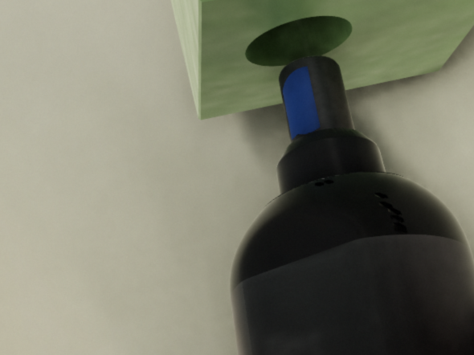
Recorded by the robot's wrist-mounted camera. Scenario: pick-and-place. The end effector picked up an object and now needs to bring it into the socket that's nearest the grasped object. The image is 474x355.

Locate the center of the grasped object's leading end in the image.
(308, 72)
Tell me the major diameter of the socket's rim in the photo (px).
110 px
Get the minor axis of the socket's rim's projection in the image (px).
42 px
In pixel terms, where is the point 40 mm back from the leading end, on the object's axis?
(359, 309)
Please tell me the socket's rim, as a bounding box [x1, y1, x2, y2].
[245, 16, 352, 66]
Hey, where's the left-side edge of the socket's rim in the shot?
(246, 57)
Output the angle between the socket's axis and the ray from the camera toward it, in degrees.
68°
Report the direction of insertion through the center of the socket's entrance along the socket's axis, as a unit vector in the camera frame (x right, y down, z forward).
[-0.27, -0.92, 0.30]
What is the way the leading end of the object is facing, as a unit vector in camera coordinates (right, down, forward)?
[-0.19, -0.85, 0.49]
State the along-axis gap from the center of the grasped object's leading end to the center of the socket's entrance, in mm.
3 mm
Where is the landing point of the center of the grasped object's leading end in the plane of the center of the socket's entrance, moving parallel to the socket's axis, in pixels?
(304, 56)
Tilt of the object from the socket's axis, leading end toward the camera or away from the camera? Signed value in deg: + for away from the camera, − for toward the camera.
12
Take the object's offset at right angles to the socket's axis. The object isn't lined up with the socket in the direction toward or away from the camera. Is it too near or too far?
Too far
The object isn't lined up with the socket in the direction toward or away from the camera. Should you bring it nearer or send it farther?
Nearer
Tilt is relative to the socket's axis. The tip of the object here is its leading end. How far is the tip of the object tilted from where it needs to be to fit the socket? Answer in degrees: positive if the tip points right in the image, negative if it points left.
+3°
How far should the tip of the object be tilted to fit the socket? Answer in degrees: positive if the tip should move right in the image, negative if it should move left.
-3°
